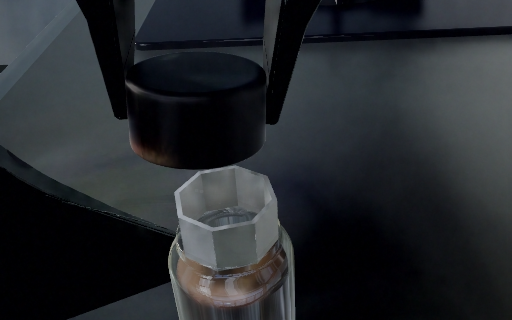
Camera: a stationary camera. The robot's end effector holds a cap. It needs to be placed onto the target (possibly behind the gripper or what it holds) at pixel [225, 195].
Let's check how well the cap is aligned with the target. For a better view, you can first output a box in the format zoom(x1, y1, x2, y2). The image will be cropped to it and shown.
zoom(30, 0, 310, 280)
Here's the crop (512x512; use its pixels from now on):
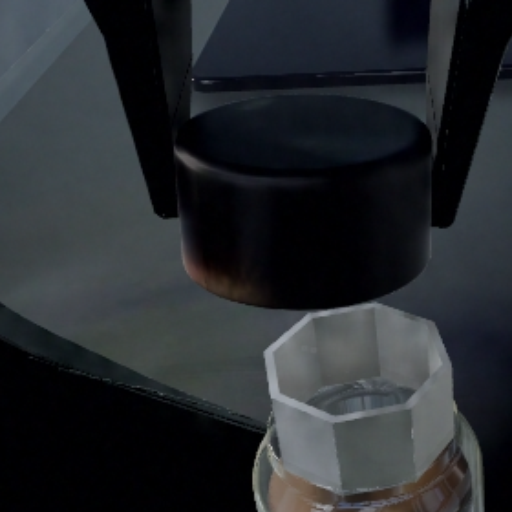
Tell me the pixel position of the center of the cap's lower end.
(308, 251)
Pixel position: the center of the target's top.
(356, 357)
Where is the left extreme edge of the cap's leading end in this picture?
(183, 257)
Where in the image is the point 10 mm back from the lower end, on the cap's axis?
(306, 189)
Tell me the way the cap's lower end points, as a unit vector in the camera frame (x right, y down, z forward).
[-0.02, 0.88, 0.48]
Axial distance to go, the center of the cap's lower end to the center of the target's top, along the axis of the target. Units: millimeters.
21.1 mm
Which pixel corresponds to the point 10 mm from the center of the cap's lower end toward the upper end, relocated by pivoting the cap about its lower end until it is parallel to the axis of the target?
(300, 193)
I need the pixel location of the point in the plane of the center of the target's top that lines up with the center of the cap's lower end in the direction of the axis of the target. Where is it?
(323, 361)
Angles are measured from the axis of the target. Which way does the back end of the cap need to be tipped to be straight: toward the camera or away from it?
The back end needs to be tipped toward the camera.
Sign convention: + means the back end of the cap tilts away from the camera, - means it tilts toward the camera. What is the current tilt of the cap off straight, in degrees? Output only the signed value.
+6
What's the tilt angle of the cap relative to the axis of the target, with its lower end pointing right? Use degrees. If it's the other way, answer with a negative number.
-5
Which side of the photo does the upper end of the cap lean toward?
The right.
